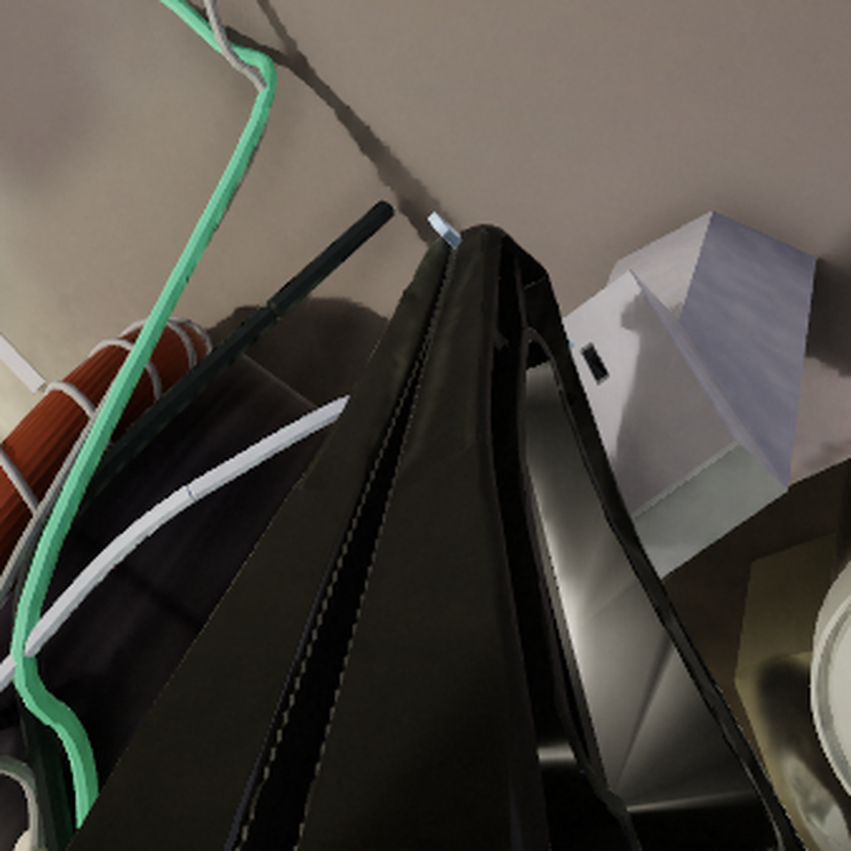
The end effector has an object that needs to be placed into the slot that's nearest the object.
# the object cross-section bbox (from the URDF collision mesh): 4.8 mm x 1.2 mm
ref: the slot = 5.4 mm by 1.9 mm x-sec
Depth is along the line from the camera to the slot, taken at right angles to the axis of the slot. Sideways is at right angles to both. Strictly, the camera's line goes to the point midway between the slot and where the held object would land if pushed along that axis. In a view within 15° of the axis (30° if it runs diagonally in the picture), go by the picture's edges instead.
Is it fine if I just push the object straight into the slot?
No. Roll the object 11.2° clockwise, as seen from its back end. Then push it straight in.
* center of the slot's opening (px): (594, 363)
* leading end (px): (563, 338)
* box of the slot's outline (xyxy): [582, 345, 608, 381]
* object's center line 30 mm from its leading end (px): (443, 228)
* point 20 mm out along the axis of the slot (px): (523, 298)
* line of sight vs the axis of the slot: 37.0°
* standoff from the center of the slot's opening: 9.0 mm
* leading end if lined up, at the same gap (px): (564, 335)
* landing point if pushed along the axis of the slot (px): (594, 366)
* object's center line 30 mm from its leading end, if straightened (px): (442, 228)
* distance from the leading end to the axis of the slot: 0.5 mm
